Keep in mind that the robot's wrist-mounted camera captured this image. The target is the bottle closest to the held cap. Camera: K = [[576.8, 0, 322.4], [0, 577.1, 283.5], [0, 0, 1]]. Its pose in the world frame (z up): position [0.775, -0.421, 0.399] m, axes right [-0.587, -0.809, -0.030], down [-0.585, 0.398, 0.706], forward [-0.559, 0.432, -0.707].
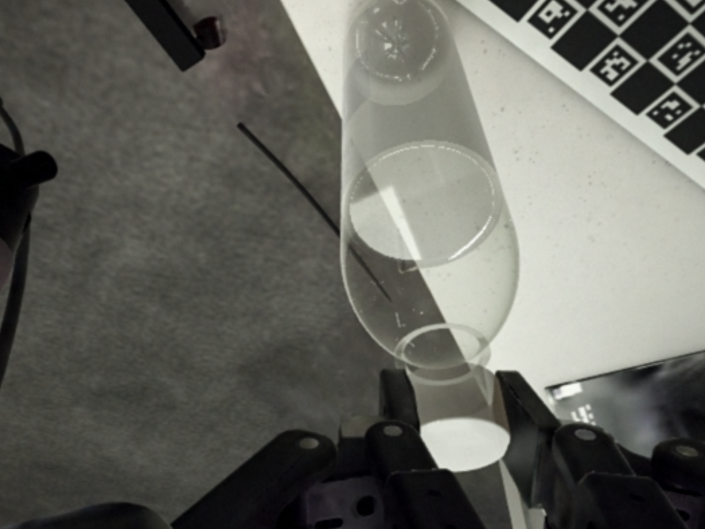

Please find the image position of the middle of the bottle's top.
(442, 359)
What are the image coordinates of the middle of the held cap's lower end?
(448, 391)
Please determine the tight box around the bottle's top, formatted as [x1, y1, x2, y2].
[394, 327, 491, 386]
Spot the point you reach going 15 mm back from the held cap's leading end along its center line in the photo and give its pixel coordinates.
(454, 438)
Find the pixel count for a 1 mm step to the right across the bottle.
2.9
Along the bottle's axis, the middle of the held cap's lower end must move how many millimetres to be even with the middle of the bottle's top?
26.9 mm
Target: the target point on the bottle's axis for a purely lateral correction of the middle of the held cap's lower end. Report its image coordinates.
(452, 427)
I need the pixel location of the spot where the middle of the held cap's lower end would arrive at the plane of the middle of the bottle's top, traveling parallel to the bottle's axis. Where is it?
(437, 322)
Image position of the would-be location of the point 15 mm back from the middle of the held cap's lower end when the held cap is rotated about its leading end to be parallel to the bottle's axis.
(454, 437)
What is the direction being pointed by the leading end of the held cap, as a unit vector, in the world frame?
[0.01, -0.01, -1.00]
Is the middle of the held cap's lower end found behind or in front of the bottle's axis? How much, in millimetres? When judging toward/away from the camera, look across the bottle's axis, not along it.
In front, 19.6 mm
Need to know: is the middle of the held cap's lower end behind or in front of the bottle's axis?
In front
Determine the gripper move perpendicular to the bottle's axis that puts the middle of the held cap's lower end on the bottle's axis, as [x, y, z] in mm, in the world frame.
[-18.0, 7.8, 0.0]
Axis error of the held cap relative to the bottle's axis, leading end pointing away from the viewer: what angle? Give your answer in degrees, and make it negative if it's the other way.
-1
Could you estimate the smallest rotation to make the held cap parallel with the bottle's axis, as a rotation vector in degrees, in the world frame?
[0, 1, 0]
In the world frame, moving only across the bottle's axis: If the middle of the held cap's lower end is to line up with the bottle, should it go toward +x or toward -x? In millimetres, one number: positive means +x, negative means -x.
-18.0
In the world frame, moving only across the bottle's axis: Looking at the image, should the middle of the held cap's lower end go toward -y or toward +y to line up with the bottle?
+y
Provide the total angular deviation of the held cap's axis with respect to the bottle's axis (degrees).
1 deg
